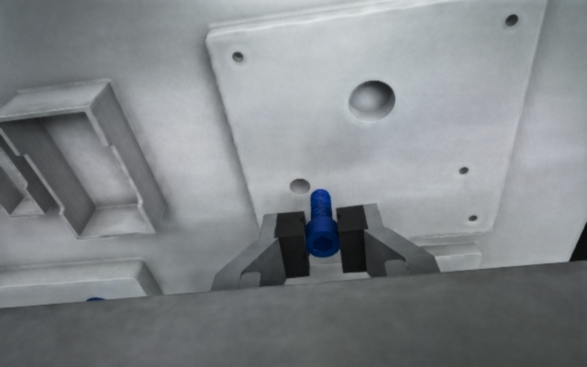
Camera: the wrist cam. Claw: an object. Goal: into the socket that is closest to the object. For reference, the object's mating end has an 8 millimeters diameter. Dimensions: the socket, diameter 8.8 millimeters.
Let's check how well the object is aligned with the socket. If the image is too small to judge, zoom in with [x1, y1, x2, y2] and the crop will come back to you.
[230, 130, 390, 290]
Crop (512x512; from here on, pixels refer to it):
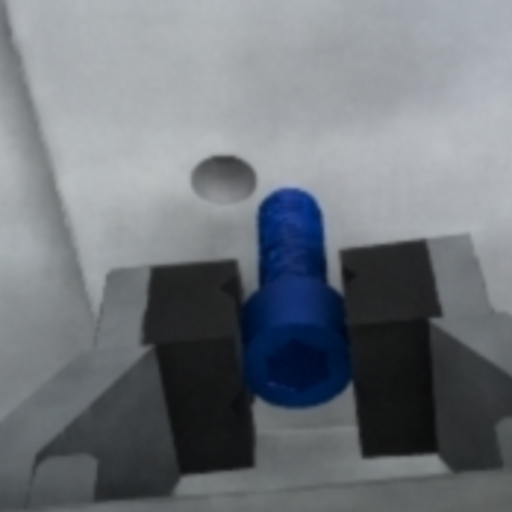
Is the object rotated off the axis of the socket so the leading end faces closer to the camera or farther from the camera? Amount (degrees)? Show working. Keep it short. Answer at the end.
If it were straight, the object would be seen about 42° from end-on
It's seen about 36° from end-on
Its tail end leans 42 - 36 = 6° closer to the camera, so its leading end points farther from the camera
=> farther, 6°
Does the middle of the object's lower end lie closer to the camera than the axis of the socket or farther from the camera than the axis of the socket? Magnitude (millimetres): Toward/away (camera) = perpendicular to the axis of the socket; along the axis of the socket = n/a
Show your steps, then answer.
Leading end at (289, 214), socket at (223, 181)
Gap along the axis ≈ 14.2 mm
Pushed straight in, it lands at (287, 143)
Its miss has a component of 38.3 px closer to the camera
Scale that way ≈ 5.66 px/mm
Offset = 38.3 / 5.66 = 6.8 mm
=> closer, 6.8 mm
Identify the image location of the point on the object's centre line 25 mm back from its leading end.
(296, 347)
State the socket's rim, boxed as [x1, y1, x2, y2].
[191, 156, 256, 206]
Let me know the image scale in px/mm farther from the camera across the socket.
5.5
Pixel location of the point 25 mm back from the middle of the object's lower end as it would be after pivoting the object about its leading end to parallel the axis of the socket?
(294, 366)
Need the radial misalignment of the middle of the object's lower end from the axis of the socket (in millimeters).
11.0 mm
